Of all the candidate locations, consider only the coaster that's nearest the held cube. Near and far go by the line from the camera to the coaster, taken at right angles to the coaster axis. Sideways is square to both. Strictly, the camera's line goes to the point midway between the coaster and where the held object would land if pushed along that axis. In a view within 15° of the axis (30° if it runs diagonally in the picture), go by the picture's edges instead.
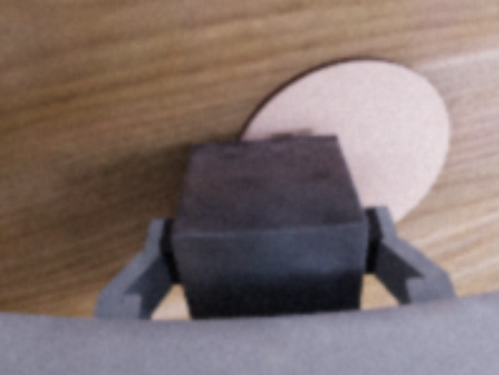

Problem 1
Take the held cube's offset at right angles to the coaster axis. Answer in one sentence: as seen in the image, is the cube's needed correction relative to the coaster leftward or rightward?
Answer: Its needed correction is rightward.
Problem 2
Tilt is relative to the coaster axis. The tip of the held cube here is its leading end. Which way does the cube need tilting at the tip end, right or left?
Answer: Left
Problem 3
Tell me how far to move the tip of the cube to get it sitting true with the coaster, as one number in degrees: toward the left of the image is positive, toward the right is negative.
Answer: 6.7°
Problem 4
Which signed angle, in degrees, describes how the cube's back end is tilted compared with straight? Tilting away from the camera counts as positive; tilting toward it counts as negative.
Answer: -10.8°
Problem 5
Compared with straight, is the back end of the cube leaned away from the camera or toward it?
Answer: Toward the camera
